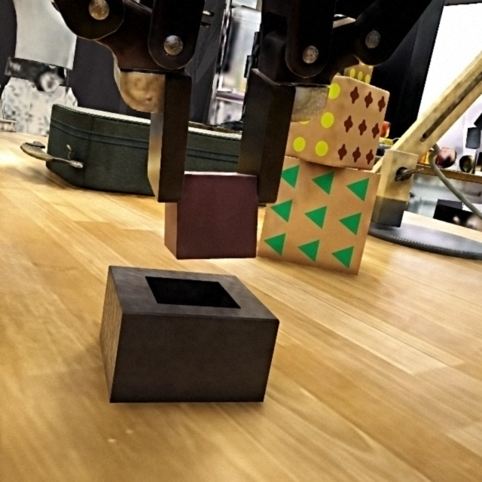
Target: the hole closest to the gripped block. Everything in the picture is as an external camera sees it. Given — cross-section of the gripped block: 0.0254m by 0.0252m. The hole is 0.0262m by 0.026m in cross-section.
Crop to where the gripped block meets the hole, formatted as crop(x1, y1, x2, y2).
crop(80, 90, 320, 330)
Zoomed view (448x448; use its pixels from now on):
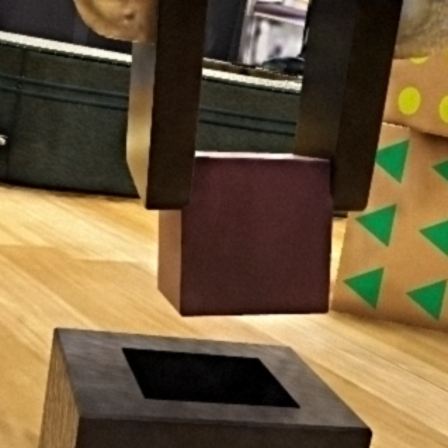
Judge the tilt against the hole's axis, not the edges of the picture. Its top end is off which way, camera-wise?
Away from the camera.
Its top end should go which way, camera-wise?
Toward the camera.
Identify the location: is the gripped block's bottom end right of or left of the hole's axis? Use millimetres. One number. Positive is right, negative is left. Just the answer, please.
3
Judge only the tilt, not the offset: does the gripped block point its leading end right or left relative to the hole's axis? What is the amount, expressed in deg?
right, 8°
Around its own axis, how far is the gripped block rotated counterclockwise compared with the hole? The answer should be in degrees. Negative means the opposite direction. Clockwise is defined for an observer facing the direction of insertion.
-2
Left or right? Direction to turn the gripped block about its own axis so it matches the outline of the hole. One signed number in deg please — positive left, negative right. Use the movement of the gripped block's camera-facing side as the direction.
-2
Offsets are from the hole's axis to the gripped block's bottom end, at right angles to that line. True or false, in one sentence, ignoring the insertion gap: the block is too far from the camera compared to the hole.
True, it is too far from the camera.
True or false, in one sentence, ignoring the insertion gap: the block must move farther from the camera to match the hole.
False, it must not move farther from the camera.
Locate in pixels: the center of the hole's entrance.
(207, 376)
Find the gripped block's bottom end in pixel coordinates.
(239, 301)
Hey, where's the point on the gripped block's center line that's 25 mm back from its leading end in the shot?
(243, 159)
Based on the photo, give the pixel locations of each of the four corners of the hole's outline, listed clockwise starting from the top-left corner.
(120, 347), (258, 358), (301, 408), (145, 398)
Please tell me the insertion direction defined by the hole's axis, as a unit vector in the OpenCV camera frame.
[-0.18, 0.96, 0.20]
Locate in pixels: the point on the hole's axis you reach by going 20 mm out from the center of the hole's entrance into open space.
(225, 264)
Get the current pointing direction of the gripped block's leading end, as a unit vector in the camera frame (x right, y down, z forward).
[-0.04, 0.99, 0.16]
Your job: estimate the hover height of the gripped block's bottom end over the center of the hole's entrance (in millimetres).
12 mm
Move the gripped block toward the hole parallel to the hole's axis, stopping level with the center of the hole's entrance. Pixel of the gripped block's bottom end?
(227, 368)
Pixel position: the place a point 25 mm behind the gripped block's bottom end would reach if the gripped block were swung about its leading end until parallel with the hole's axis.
(263, 161)
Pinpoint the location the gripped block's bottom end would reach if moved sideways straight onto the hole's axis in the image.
(218, 307)
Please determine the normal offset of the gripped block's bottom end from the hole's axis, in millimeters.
7 mm
